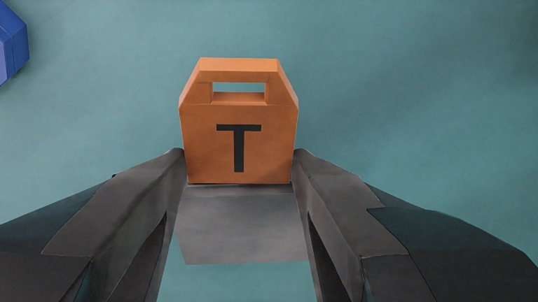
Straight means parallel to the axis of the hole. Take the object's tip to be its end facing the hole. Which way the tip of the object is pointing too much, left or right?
It points too much to the left.
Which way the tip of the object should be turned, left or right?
It should be turned to the right.
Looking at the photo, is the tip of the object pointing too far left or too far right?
It's pointing too far left.
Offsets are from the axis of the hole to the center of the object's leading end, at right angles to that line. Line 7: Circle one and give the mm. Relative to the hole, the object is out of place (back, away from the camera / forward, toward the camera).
Forward, toward the camera, 2.4 mm
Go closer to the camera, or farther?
Farther.
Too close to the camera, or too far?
Too close.
